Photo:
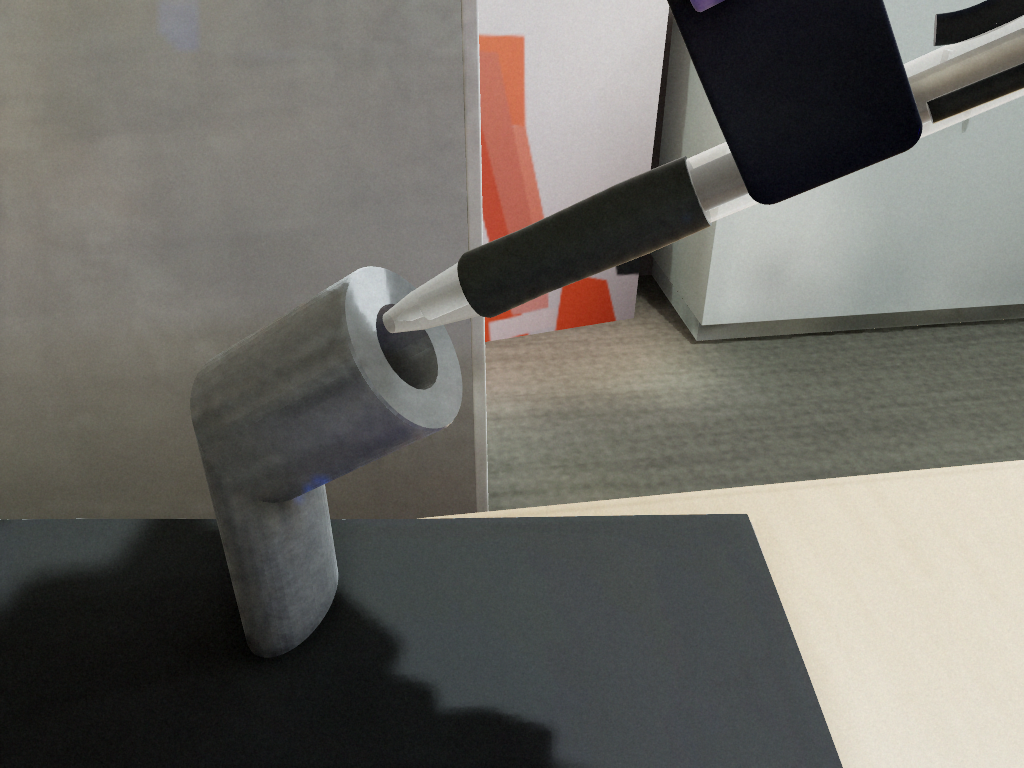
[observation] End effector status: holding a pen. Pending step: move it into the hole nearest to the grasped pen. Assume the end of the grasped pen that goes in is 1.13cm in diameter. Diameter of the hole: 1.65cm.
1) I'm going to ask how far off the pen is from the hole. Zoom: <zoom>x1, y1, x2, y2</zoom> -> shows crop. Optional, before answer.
<zoom>290, 160, 620, 490</zoom>
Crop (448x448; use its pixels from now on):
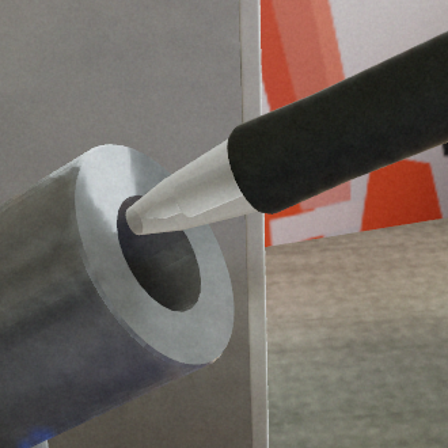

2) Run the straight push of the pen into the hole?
Not yet. Tilt the pen's tail end 5.2° up in the image and 2.6° towards the camera, pivoting on its leading end. Shift the pen 5.1 mm down in the image and 5.0 mm away from the camera. Then push it straight in.

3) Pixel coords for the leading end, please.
[134, 221]

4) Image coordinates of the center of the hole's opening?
[160, 253]

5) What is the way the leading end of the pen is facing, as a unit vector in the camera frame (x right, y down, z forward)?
[-0.87, 0.32, 0.38]

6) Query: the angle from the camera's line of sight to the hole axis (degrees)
59.1°

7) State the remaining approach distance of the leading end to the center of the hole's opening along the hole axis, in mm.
1.9 mm

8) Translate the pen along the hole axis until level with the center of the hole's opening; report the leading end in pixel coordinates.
[122, 228]
